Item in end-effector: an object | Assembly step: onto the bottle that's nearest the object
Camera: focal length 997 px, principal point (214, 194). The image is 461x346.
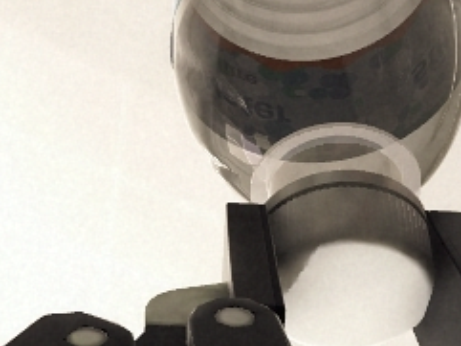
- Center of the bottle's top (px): (335, 193)
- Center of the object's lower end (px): (339, 233)
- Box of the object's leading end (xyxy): [252, 169, 428, 290]
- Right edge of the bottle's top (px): (422, 184)
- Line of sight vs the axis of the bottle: 44.4°
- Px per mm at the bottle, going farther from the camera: 3.8
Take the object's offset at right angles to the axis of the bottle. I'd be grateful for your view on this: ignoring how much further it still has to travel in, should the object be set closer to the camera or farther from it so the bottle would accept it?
farther
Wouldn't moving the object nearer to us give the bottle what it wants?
No
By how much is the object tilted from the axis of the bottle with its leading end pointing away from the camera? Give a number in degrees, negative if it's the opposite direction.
0.4
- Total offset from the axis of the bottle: 5 mm
